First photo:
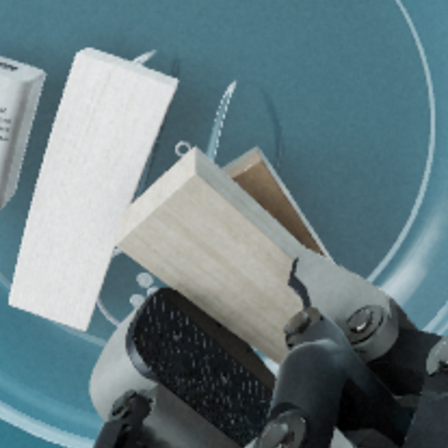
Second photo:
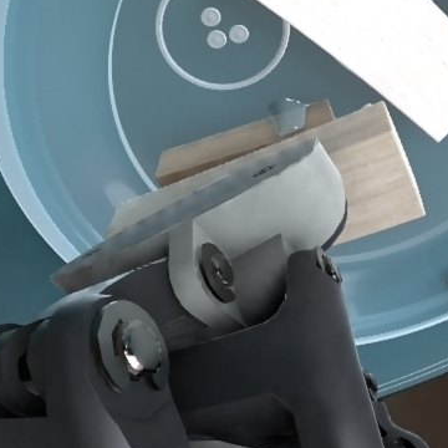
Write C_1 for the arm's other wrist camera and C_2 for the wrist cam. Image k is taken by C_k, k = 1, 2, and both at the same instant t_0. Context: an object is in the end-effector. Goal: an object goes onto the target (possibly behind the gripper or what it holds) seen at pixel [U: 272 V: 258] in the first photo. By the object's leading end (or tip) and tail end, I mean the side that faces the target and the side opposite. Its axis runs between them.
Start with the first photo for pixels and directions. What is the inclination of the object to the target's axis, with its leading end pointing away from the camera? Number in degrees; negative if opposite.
-9

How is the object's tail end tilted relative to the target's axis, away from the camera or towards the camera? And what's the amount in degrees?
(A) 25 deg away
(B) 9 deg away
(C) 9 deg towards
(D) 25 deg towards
B

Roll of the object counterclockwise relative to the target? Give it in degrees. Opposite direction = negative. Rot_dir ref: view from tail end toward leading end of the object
10
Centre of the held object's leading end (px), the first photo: (266, 274)
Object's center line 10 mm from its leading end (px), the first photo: (269, 295)
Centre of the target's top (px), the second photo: (256, 185)
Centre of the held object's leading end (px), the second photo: (257, 196)
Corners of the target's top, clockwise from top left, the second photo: (152, 177), (337, 120), (356, 190), (192, 235)
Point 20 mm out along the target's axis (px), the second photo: (259, 230)
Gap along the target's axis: 8.4 mm
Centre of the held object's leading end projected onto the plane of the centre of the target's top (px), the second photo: (256, 178)
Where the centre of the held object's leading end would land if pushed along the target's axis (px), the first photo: (263, 260)
